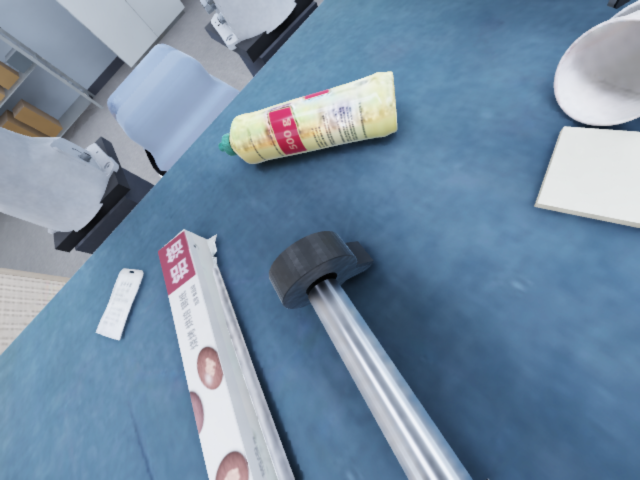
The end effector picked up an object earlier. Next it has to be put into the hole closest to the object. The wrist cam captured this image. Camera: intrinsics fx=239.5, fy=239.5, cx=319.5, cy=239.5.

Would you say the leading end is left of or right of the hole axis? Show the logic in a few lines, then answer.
Leading end at [323, 289], hole at [321, 283]
Gap along the axis ≈ 3.9 mm
Pushed straight in, it lands at [320, 286]
Its miss has a component of 2.1 px left
Scale that way ≈ 1.2 px/mm
Offset = 2.1 / 1.2 = 1.8 mm
=> Left
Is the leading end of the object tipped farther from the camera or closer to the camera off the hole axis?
Farther
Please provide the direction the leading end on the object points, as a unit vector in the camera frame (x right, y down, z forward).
[-0.47, -0.65, 0.60]
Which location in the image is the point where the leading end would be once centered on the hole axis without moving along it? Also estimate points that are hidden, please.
[324, 287]
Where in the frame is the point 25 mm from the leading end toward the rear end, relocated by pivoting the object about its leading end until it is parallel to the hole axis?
[339, 315]
